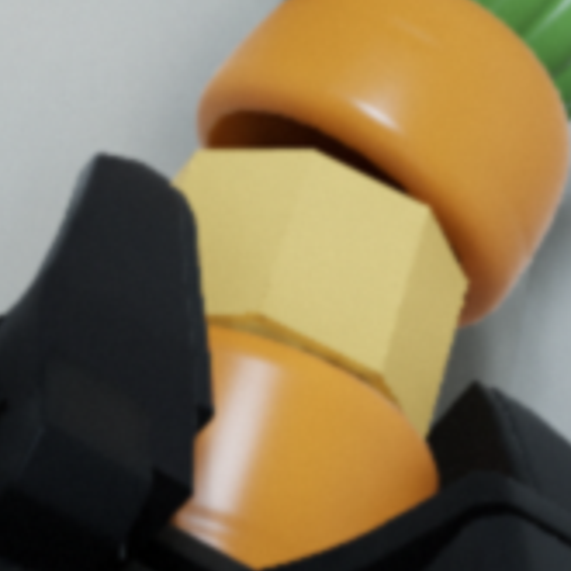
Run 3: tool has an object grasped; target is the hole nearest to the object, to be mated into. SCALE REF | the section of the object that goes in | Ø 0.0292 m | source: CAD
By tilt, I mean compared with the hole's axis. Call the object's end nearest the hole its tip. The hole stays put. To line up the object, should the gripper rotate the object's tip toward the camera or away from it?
Rotate the tip 8.9° toward the camera.
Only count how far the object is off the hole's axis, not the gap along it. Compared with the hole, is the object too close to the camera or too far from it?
Too close
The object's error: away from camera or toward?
Toward the camera.
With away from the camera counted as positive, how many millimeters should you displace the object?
4.1 mm
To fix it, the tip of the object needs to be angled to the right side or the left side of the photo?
It needs to be angled to the right side.
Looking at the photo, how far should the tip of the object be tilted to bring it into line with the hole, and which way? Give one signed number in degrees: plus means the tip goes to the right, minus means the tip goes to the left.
15.9°
